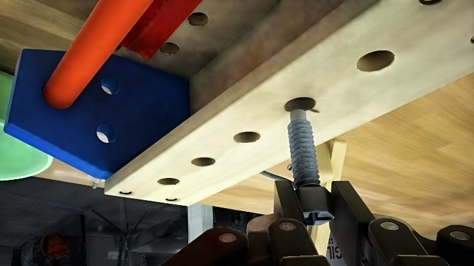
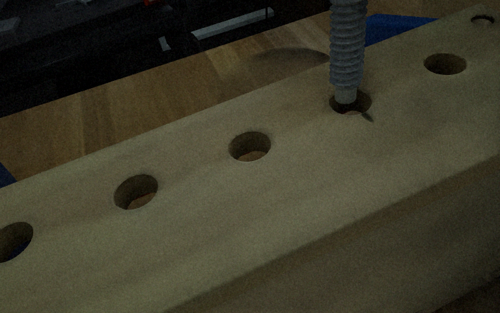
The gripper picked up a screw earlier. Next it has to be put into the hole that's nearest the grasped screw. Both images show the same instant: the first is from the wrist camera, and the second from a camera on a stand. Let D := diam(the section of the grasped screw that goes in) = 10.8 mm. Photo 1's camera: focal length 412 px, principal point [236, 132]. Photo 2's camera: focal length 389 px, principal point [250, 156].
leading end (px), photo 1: [297, 112]
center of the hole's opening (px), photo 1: [300, 105]
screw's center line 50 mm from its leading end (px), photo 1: [311, 216]
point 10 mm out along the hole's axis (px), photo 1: [303, 124]
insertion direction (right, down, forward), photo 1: [-0.06, -0.90, 0.44]
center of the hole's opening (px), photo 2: [350, 101]
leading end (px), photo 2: [345, 99]
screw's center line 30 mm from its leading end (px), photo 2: [348, 14]
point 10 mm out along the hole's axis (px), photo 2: [351, 78]
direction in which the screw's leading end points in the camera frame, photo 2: [0.13, 0.75, 0.64]
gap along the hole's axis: 3 mm
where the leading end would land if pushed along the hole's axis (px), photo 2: [345, 104]
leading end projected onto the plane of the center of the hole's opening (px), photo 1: [296, 108]
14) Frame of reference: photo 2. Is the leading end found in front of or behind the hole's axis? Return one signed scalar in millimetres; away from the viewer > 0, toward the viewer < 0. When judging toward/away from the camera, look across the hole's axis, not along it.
-2
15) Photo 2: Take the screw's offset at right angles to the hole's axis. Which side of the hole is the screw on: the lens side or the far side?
the lens side
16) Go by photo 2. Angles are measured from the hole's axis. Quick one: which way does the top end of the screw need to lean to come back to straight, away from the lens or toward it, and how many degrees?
Toward the lens, 6°
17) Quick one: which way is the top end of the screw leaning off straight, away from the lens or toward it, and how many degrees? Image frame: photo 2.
Away from the lens, 6°
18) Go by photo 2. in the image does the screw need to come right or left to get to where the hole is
right
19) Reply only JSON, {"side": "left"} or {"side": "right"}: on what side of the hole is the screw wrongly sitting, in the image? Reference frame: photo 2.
{"side": "left"}
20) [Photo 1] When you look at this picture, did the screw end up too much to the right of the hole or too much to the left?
left
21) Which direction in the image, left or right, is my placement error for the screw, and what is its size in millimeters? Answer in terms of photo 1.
Left, 2 mm
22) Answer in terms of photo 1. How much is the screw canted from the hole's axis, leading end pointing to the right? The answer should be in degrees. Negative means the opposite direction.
1
